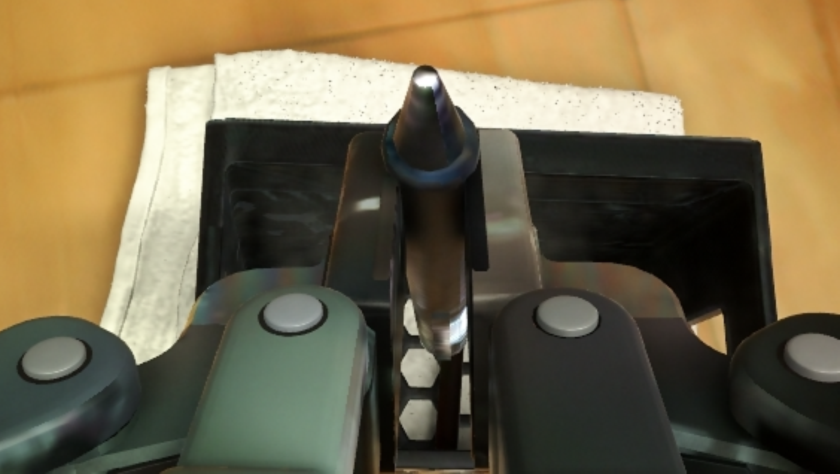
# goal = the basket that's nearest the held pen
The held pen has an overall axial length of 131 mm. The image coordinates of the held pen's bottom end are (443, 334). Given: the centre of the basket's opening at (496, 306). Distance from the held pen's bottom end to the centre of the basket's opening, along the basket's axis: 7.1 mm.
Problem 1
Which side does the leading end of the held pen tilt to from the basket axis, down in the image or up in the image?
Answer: down
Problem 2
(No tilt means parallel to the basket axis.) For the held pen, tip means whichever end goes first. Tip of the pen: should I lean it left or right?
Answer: Left.
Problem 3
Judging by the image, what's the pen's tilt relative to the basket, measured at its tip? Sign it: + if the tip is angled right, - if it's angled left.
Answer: 9°
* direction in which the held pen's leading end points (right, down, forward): [0.09, 0.30, 0.95]
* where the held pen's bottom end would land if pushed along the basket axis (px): (438, 338)
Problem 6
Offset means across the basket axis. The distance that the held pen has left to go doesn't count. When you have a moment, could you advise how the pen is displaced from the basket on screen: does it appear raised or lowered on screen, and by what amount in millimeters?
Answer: Lowered, 7.4 mm
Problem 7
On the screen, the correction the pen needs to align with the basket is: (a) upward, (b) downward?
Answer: (a) upward
